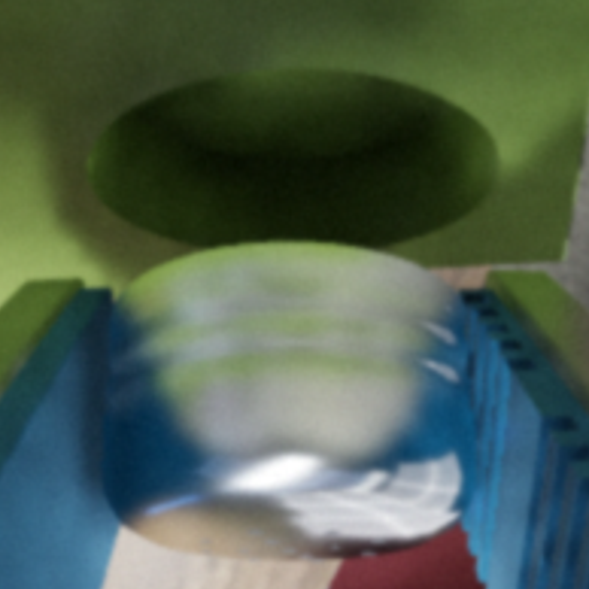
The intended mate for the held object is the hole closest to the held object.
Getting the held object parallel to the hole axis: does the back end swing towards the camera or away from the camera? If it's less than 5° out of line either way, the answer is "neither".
Away
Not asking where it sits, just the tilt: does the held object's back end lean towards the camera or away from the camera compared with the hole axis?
Towards
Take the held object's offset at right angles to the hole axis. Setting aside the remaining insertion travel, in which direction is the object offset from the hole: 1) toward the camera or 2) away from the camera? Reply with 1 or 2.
2
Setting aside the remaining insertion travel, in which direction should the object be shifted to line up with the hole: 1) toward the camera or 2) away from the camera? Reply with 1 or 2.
1
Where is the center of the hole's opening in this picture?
x=294, y=181
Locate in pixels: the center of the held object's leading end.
x=289, y=328
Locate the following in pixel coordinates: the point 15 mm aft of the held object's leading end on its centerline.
x=289, y=482
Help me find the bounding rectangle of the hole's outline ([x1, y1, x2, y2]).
[86, 68, 500, 255]
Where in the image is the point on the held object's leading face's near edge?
x=287, y=241
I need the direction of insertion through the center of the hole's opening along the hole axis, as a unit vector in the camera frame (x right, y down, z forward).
[-0.01, -0.99, 0.12]
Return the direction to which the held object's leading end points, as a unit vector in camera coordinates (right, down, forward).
[0.00, -0.97, 0.24]
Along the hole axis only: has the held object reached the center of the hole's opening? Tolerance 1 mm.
No
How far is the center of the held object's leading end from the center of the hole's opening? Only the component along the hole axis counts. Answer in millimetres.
12.7 mm
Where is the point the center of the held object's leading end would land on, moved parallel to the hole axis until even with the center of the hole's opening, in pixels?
x=288, y=206
